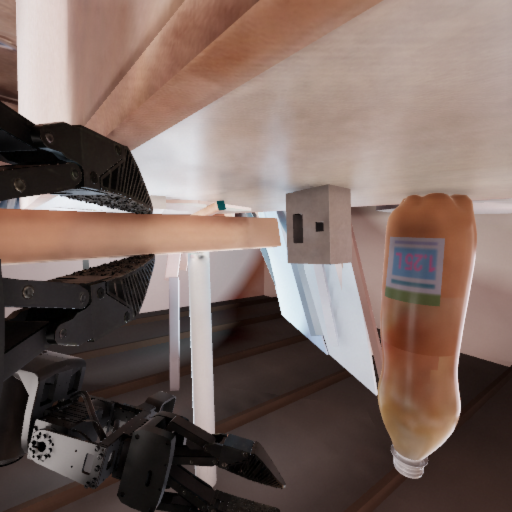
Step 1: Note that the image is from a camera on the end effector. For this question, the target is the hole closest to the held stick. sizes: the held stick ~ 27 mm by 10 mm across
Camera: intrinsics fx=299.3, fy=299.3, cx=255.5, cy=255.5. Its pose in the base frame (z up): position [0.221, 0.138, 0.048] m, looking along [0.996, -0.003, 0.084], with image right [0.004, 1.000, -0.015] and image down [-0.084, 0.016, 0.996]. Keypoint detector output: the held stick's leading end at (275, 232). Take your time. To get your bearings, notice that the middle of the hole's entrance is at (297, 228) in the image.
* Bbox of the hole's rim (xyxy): [292, 213, 303, 243]
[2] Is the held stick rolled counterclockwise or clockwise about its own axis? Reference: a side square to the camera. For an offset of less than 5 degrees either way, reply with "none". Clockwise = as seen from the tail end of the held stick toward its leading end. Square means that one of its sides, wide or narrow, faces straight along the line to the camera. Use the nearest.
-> Counterclockwise
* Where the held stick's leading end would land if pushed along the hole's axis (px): (298, 233)
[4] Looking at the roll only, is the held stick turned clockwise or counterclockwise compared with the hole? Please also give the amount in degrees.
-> Counterclockwise, 7 degrees
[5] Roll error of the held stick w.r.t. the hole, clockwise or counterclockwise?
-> Counterclockwise
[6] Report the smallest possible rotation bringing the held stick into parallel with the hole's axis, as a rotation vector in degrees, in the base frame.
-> [1, -1, 5]
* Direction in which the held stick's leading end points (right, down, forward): [0.71, -0.07, 0.70]
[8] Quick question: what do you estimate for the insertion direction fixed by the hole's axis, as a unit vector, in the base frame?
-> [0.65, 0.76, 0.00]
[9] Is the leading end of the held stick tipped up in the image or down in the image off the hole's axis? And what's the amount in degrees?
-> Up, 1 degree
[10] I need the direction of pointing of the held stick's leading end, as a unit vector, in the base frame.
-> [0.71, 0.71, -0.02]
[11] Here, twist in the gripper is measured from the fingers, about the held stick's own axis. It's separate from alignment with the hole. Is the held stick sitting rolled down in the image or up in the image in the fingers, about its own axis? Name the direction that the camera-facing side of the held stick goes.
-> Up
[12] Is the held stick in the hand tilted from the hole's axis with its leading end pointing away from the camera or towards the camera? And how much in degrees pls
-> Away, 5 degrees
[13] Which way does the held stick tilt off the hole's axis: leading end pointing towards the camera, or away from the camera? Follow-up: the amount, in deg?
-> Away, 5 degrees
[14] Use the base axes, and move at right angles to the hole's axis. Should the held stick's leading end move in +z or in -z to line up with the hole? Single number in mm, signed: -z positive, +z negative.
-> 5
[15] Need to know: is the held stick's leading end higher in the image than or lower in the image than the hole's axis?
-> Lower
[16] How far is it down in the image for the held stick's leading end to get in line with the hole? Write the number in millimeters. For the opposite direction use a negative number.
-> -5
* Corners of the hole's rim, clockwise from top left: (292, 214), (302, 213), (303, 243), (293, 243)
